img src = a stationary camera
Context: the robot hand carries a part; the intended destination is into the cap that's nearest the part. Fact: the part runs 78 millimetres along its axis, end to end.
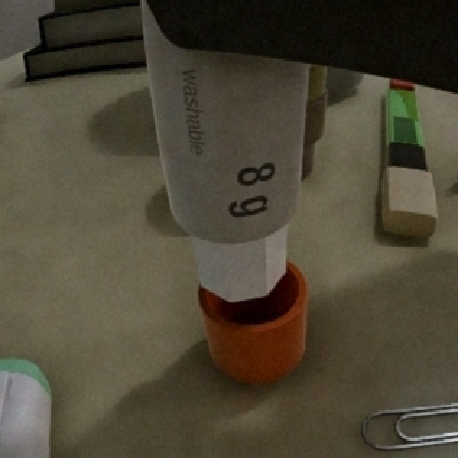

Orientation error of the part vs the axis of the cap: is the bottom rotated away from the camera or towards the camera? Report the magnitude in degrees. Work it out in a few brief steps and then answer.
If it were straight, the part would be seen about 47° from end-on
It's seen about 41° from end-on
Its tail end leans 47 - 41 = 6° towards the camera, so its bottom points away from the camera
Final answer: 6° away
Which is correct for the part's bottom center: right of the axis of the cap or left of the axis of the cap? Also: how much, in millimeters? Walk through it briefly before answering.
Bottom at [240, 265], cap at [252, 288]
Gap along the axis ≈ 5.7 mm
Pushed straight in, it lands at [242, 286]
Its miss has a component of 9.3 px left
Scale that way ≈ 5.12 px/mm
Offset = 9.3 / 5.12 = 1.8 mm
Final answer: 1.8 mm left
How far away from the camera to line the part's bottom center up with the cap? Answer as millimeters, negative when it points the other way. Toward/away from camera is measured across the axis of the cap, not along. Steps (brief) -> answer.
Bottom at [240, 265], cap at [252, 288]
Gap along the axis ≈ 5.7 mm
Pushed straight in, it lands at [242, 286]
Its miss has a component of 2.3 px away from the camera
Scale that way ≈ 3.72 px/mm
Offset = 2.3 / 3.72 = 0.6 mm
Final answer: -0.6
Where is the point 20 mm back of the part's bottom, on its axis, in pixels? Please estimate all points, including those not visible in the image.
[234, 180]
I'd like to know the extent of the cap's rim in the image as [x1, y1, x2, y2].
[205, 256, 299, 325]
